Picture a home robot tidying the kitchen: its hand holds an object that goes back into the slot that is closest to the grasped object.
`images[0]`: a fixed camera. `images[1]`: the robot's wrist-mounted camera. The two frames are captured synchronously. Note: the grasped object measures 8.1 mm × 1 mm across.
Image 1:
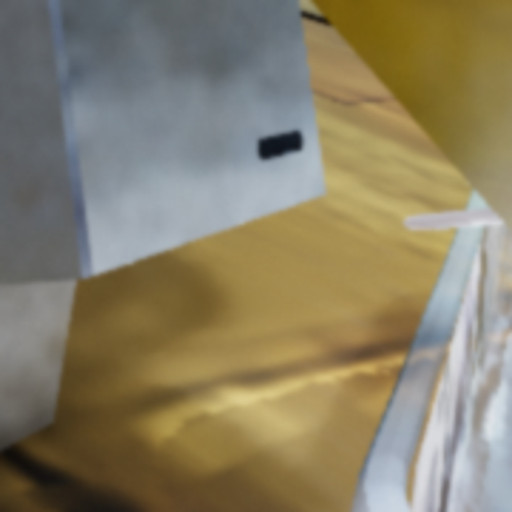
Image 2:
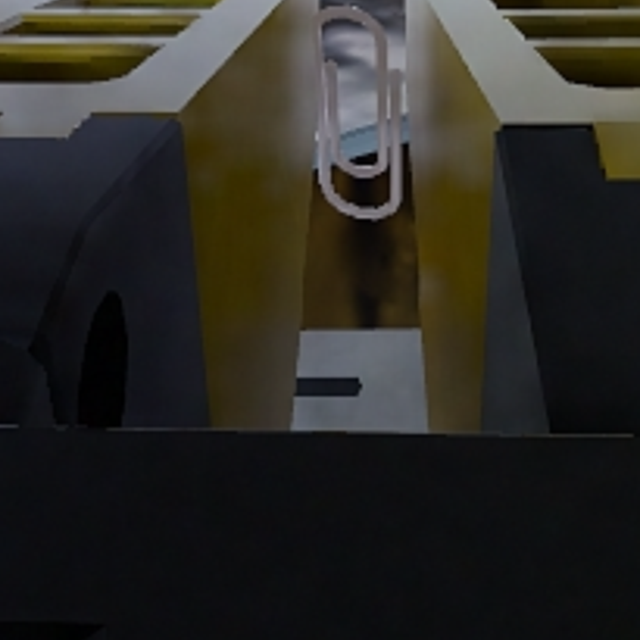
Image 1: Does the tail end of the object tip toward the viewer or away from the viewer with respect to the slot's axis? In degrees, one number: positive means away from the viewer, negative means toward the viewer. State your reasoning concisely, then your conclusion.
If it were straight, the object would be seen about 64° from end-on
It's seen about 59° from end-on
Its tail end leans 64 - 59 = 5° toward the viewer, so its leading end points away from the viewer
Final answer: -5

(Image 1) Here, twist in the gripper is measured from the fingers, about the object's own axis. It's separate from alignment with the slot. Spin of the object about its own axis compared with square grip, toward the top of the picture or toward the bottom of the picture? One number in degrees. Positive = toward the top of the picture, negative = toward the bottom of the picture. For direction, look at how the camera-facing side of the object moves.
+14

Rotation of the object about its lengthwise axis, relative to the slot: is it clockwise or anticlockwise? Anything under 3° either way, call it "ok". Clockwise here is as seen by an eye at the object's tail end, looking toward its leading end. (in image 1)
Clockwise

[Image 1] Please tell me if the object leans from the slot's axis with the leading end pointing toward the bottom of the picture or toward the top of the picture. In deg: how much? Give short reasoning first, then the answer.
Leading end at (409, 224)
10 mm back along its center line: (501, 215)
If it were straight, that would be at (505, 216)
The difference has a component of 2.0 px toward the top of the picture
At about 11.01 px/mm, that's 2.0 / 11.01 = 0.2 mm
Its tail end leans asin(0.2 / 10) = 1° that way, so its leading end points toward the bottom of the picture
Final answer: 1° down

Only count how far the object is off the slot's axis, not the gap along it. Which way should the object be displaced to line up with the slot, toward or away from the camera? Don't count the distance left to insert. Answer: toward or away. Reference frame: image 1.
away
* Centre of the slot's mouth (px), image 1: (281, 144)
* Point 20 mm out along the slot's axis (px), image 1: (447, 124)
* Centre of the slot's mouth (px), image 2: (317, 386)
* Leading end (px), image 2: (361, 216)
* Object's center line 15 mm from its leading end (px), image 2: (357, 117)
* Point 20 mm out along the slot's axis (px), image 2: (290, 273)
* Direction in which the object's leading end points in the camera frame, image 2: [0.05, 0.69, 0.72]
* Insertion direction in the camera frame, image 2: [0.13, 0.71, 0.70]
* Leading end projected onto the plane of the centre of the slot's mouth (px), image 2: (376, 314)
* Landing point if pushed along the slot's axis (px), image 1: (262, 236)
